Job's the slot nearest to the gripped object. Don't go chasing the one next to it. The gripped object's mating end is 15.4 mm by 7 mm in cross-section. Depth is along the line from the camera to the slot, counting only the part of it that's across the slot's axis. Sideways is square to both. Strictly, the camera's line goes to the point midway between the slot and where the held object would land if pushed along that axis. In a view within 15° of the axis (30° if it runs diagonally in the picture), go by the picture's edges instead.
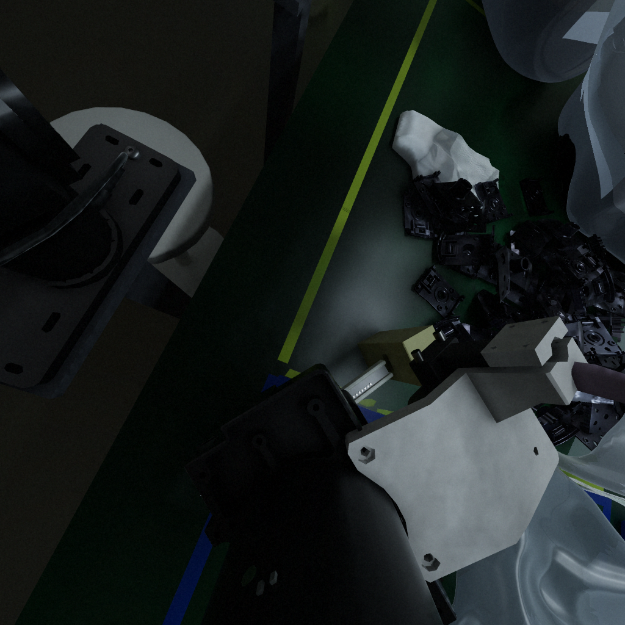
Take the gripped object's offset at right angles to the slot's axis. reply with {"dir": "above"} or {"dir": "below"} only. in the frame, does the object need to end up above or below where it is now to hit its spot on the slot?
{"dir": "above"}
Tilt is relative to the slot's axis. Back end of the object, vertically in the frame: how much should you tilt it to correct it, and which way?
5.0°, up
